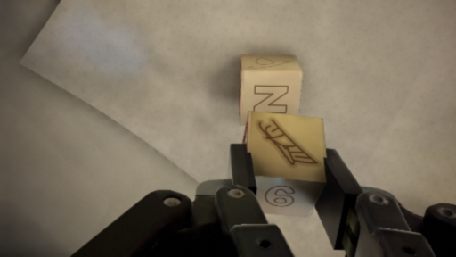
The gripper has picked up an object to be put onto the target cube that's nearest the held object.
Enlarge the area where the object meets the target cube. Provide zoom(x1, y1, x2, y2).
zoom(170, 40, 360, 230)
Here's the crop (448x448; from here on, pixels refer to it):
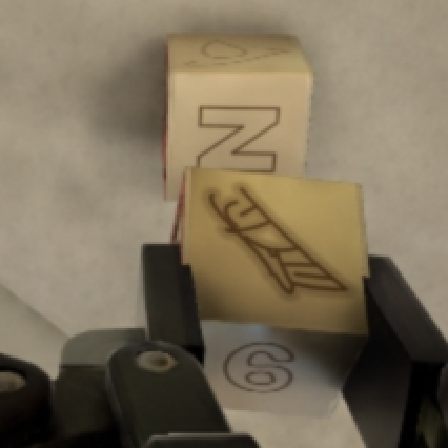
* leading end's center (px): [257, 224]
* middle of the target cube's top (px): [237, 139]
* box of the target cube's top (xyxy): [164, 70, 315, 205]
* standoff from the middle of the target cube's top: 35 mm
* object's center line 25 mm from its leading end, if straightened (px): [273, 295]
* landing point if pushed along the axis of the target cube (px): [240, 150]
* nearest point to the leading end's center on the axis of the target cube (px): [254, 212]
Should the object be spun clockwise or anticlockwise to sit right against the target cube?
anticlockwise
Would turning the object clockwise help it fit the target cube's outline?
No.
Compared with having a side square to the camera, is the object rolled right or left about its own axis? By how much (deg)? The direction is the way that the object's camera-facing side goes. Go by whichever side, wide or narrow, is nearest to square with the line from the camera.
right, 11 degrees
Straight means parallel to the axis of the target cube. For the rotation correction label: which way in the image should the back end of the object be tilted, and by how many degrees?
Right, 10°
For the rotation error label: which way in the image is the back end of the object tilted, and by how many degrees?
Left, 10°
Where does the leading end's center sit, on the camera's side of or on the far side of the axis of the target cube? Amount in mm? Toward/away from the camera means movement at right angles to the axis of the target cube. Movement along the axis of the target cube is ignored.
far side, 2 mm
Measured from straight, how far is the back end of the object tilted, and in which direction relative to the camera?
26°, away from the camera
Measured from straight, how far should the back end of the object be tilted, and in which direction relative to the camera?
26°, toward the camera
